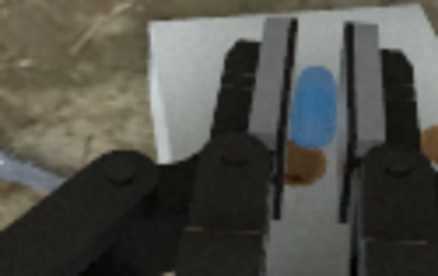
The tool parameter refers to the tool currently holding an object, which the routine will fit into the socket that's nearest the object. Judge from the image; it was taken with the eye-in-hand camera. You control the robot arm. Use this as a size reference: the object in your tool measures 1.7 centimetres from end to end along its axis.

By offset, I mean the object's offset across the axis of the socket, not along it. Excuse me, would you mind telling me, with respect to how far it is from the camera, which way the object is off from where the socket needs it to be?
Too far from the camera

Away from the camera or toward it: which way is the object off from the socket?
away

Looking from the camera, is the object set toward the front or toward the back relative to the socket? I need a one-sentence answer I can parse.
It is set toward the back.

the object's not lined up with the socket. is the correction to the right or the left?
to the left

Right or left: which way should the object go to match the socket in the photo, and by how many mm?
Left, 3.1 mm

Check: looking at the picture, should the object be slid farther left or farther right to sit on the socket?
Farther left
